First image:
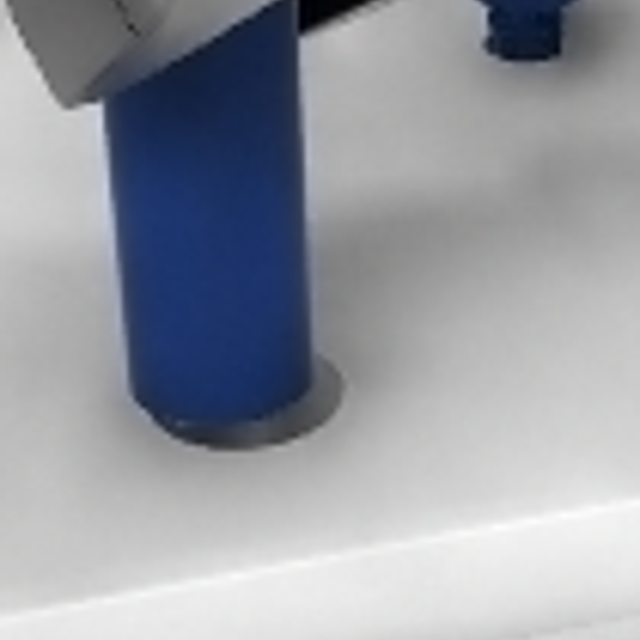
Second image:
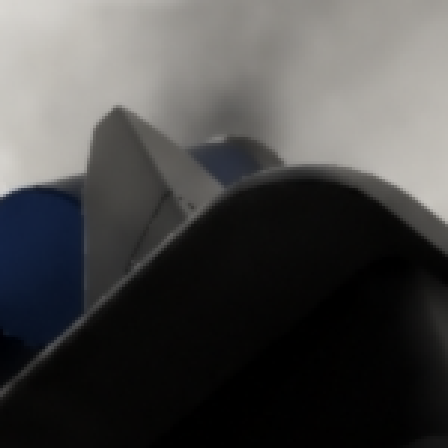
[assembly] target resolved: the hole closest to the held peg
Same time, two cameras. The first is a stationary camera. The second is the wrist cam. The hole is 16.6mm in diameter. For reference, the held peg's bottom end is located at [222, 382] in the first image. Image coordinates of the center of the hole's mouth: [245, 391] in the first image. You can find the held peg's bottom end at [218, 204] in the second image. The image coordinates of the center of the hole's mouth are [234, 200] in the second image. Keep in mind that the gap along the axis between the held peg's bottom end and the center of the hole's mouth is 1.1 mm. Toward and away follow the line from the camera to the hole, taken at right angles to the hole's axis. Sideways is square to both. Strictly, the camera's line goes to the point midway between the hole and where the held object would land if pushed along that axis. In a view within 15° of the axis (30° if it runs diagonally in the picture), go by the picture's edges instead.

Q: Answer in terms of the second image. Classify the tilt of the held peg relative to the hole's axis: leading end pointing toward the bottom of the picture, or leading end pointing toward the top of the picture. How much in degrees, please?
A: down, 4°
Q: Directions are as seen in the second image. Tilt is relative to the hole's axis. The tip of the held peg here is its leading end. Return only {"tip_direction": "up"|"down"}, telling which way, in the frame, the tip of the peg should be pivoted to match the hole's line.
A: {"tip_direction": "up"}
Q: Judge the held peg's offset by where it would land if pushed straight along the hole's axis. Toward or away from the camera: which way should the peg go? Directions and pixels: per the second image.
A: Toward the camera
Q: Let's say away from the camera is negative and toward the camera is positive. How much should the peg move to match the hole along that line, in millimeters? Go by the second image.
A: +2 mm
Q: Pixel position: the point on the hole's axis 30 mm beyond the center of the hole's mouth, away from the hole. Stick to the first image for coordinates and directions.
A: [222, 76]
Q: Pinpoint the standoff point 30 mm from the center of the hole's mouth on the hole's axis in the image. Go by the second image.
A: [143, 254]
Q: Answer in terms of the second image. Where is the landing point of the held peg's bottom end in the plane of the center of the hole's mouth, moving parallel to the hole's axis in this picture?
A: [221, 202]
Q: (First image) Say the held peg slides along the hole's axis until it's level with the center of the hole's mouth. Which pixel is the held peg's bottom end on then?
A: [223, 392]
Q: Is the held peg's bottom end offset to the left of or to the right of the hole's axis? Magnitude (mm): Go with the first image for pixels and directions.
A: left, 2 mm
